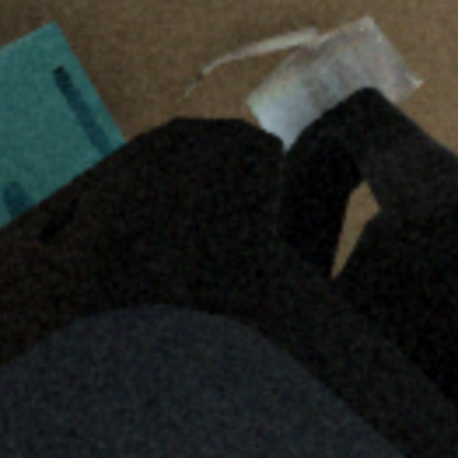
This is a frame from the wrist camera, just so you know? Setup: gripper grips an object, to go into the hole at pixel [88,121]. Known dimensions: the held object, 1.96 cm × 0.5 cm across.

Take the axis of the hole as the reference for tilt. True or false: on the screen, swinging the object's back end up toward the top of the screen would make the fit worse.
True
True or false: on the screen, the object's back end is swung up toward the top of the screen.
True
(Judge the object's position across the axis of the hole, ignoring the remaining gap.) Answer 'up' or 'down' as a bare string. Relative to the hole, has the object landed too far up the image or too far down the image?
down
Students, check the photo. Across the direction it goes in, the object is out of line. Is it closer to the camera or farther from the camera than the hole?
Closer
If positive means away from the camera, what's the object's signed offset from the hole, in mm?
-9.3 mm
